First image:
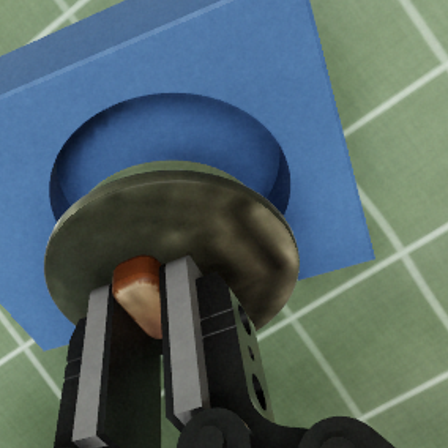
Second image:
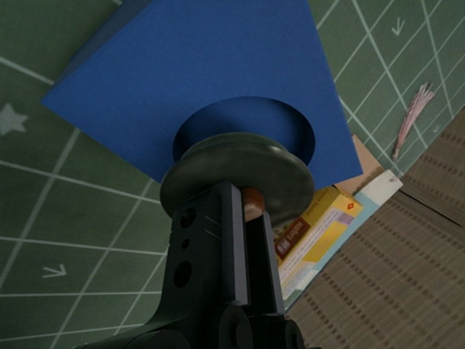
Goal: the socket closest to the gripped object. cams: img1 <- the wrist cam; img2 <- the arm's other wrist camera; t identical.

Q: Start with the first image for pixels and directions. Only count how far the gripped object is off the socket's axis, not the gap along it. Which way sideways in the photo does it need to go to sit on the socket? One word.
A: right

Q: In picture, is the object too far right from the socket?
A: No

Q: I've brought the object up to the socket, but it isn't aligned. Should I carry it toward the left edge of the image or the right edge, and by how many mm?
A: The right edge, 0.7 mm

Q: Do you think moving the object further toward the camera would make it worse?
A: No

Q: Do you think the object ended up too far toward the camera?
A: No
